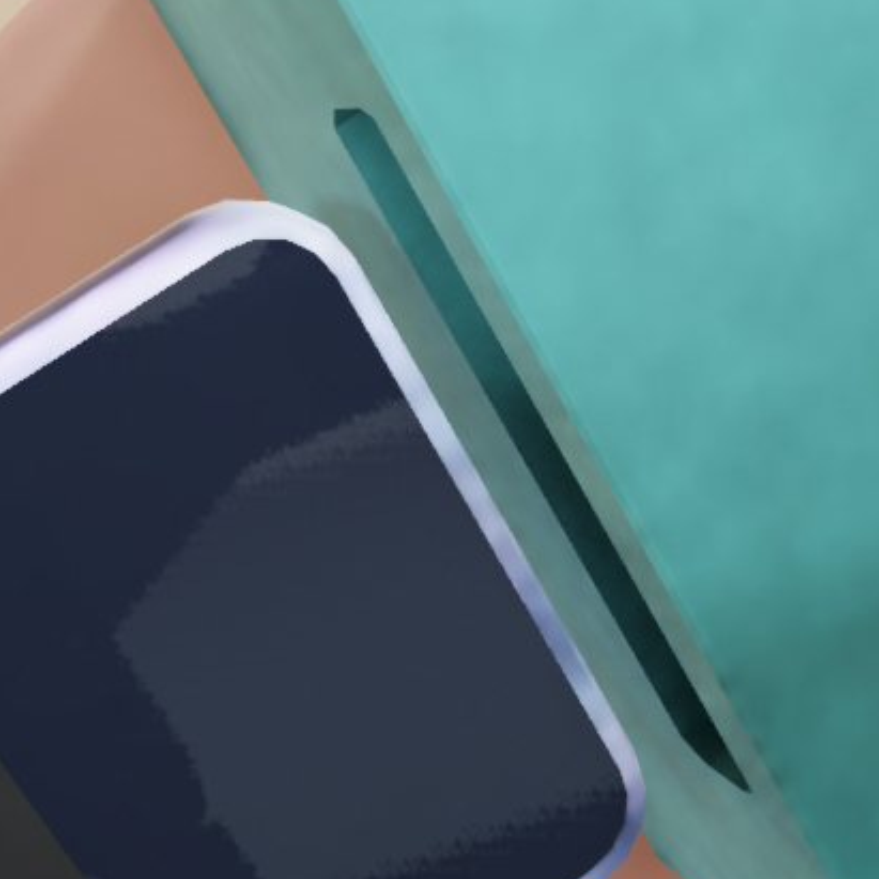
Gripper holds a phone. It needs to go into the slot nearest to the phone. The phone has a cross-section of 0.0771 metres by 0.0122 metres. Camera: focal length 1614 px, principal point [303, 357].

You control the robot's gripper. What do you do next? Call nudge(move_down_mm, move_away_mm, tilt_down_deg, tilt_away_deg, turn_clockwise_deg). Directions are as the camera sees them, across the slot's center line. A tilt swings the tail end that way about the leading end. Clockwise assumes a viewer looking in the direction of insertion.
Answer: nudge(-0.2, -0.1, 0, -1, -2)
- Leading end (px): [487, 506]
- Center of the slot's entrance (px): [545, 463]
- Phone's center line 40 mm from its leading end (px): [132, 750]
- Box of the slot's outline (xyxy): [323, 107, 757, 801]
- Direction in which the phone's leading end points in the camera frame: [0.83, -0.54, 0.15]
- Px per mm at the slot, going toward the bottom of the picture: 10.6
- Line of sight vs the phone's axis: 79 deg
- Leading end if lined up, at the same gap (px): [486, 504]
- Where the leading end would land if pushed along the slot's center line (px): [546, 465]
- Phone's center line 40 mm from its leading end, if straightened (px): [133, 752]
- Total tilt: 1 deg
